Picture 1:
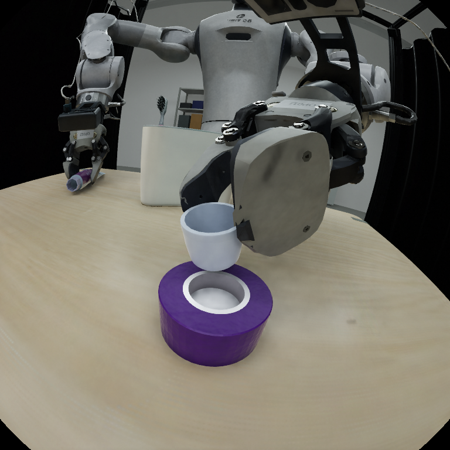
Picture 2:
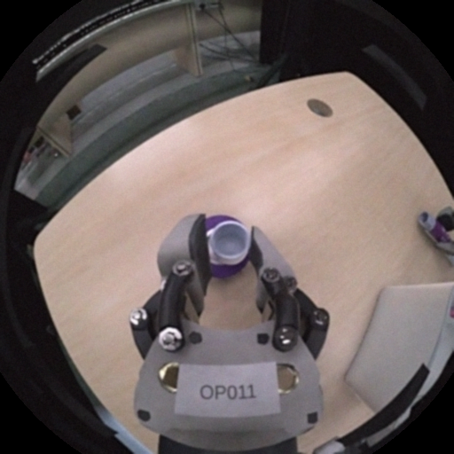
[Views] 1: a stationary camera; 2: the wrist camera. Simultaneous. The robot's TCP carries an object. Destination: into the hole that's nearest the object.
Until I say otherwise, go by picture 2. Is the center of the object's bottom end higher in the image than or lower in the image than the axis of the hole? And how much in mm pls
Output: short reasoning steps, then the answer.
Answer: Leading end at (230, 250), hole at (220, 245)
Gap along the axis ≈ 13.6 mm
Pushed straight in, it lands at (230, 252)
Its miss has a component of 6.3 px down in the image
Scale that way ≈ 1.11 px/mm
Offset = 6.3 / 1.11 = 5.7 mm
Answer: Lower, 5.7 mm
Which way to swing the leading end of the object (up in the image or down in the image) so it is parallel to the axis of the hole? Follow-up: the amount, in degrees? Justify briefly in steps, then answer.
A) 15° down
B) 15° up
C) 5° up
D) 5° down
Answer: Leading end at (230, 250)
20 mm back along its center line: (230, 240)
If it were straight, that would be at (230, 247)
The difference has a component of 7.0 px up in the image
At about 1.38 px/mm, that's 7.0 / 1.38 = 5.1 mm
Its top leans asin(5.1 / 20) = 15° that way, so its leading end points down in the image
Answer: B
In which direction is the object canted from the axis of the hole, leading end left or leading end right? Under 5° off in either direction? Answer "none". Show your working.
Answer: Leading end at (230, 250)
20 mm back along its center line: (230, 240)
If it were straight, that would be at (230, 247)
The difference has a component of 0.2 px left
At about 1.4 px/mm, that's 0.2 / 1.4 = 0.1 mm
Its top leans asin(0.1 / 20) = 0° that way
Answer: none
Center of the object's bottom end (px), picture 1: (215, 255)
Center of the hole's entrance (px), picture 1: (216, 289)
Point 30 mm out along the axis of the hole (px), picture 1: (225, 235)
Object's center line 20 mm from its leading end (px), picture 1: (212, 221)
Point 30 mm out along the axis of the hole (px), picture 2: (217, 240)
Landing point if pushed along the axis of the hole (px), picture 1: (212, 276)
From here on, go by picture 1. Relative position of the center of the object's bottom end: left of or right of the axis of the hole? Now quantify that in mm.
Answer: Left, 3.5 mm
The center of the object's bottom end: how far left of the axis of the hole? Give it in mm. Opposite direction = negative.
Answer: +3.5
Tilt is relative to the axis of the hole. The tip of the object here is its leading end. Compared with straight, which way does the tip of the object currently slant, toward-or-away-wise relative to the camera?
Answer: Away from the camera
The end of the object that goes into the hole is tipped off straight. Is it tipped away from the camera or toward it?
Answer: away
